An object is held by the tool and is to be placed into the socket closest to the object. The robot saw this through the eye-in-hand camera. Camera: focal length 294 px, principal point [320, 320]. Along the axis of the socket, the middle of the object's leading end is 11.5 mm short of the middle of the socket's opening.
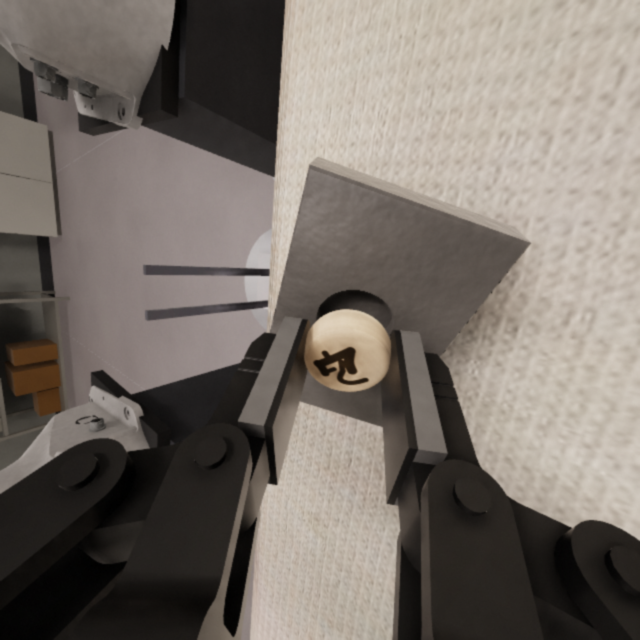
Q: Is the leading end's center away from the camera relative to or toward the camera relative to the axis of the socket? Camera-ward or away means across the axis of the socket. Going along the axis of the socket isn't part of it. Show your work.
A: Leading end at [348, 339], socket at [354, 323]
Gap along the axis ≈ 11.5 mm
Pushed straight in, it lands at [350, 317]
Its miss has a component of 5.5 px toward the camera
Scale that way ≈ 2.36 px/mm
Offset = 5.5 / 2.36 = 2.3 mm
Final answer: Toward
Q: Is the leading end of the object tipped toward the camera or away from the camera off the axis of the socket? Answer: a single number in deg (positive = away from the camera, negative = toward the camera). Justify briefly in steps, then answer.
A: Leading end at [348, 339]
10 mm back along its center line: [346, 362]
If it were straight, that would be at [345, 362]
The difference has a component of 0.6 px toward the camera
At about 2.54 px/mm, that's 0.6 / 2.54 = 0.2 mm
Its rear end leans asin(0.2 / 10) = 1° that way, so its leading end points away from the camera
Final answer: +1
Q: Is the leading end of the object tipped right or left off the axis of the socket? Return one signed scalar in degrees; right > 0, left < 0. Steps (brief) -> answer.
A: Leading end at [348, 339]
10 mm back along its center line: [346, 362]
If it were straight, that would be at [345, 362]
The difference has a component of 0.8 px right
At about 3.61 px/mm, that's 0.8 / 3.61 = 0.2 mm
Its rear end leans asin(0.2 / 10) = 1° that way, so its leading end points left
Final answer: -1
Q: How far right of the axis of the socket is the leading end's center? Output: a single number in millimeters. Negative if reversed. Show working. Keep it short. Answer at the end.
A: Leading end at [348, 339], socket at [354, 323]
Gap along the axis ≈ 11.5 mm
Pushed straight in, it lands at [350, 317]
Its miss has a component of 3.8 px left
Scale that way ≈ 2.97 px/mm
Offset = 3.8 / 2.97 = 1.3 mm
Final answer: -1.3
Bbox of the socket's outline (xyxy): [316, 290, 393, 351]
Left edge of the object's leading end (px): [309, 335]
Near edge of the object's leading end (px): [351, 307]
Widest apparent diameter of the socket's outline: 77 px
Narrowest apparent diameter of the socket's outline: 61 px
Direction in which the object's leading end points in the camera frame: [0.13, -0.58, 0.80]
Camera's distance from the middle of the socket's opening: 10.1 cm
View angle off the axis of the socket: 38°
